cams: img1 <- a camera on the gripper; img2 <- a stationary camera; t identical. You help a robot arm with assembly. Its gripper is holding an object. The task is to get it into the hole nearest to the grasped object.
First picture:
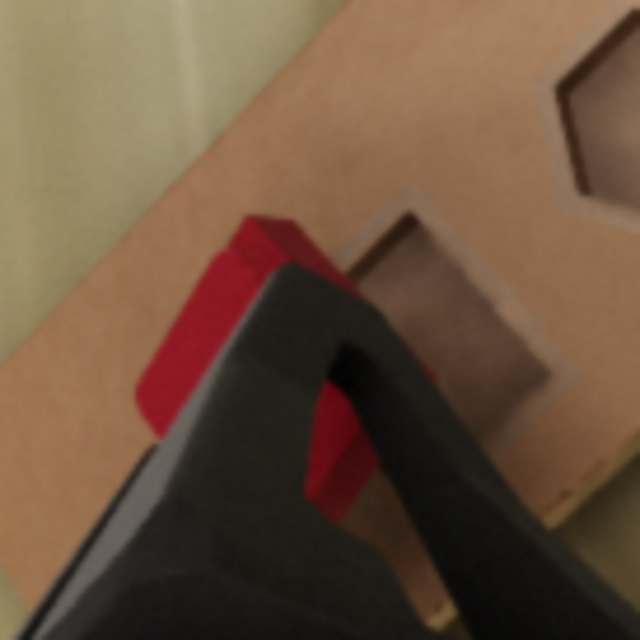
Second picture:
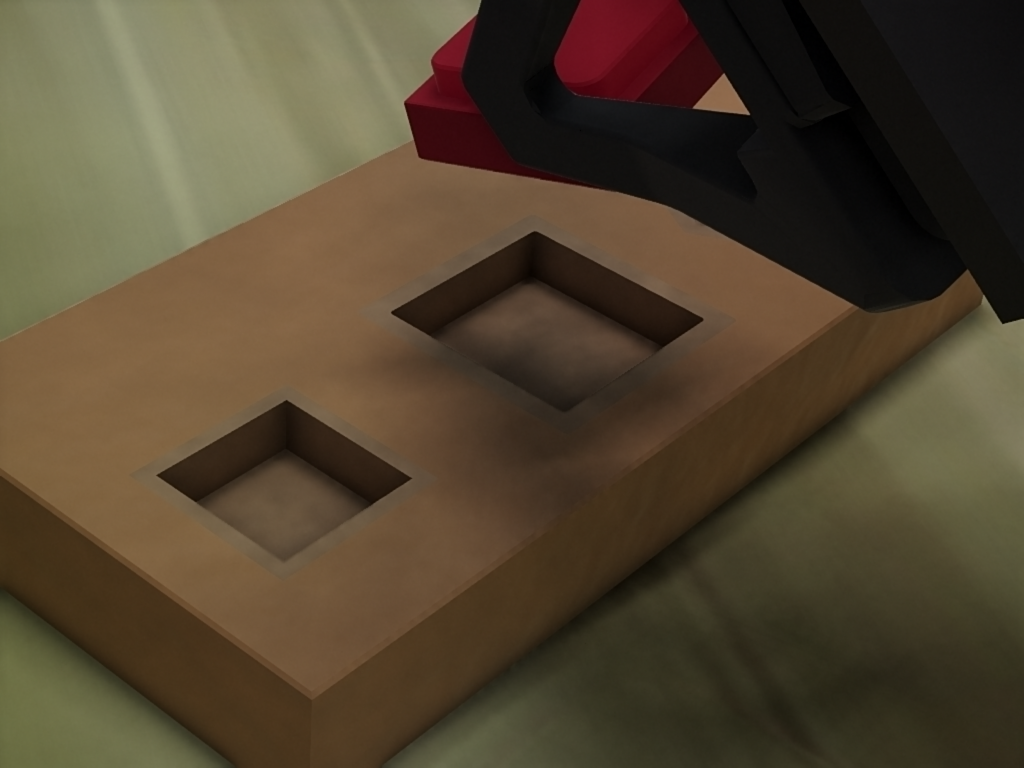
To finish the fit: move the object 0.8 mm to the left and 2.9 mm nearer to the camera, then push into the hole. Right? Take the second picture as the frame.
No. That move goes the wrong way. Swing the object's back end 16.1 deg to the right and 2.7 deg further from the camera, pivoting on its leading end. Roll it 8.0 deg clockwise, as seen from its back end. Shift the object 0.8 mm to the left and 2.9 mm further from the camera. Then slide it straight in.
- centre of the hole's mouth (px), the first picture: (402, 362)
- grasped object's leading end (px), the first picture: (303, 388)
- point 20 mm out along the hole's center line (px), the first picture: (349, 363)
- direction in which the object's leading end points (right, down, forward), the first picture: [0.68, 0.13, 0.72]
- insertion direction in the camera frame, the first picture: [0.45, 0.14, 0.88]
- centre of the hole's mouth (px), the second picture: (548, 316)
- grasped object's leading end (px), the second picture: (576, 115)
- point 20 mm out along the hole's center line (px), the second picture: (561, 200)
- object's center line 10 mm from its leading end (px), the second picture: (562, 51)
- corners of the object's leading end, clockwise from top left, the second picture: (418, 162), (539, 44), (733, 69), (618, 196)
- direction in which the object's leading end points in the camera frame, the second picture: [0.20, 0.77, 0.60]
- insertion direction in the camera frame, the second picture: [-0.08, 0.80, 0.59]
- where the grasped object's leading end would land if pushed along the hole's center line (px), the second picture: (552, 327)
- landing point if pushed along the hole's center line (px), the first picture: (403, 382)
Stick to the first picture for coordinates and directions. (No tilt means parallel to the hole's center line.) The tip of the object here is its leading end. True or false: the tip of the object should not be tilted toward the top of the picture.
False
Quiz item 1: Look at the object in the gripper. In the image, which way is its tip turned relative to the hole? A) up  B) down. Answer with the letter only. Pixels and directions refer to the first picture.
B
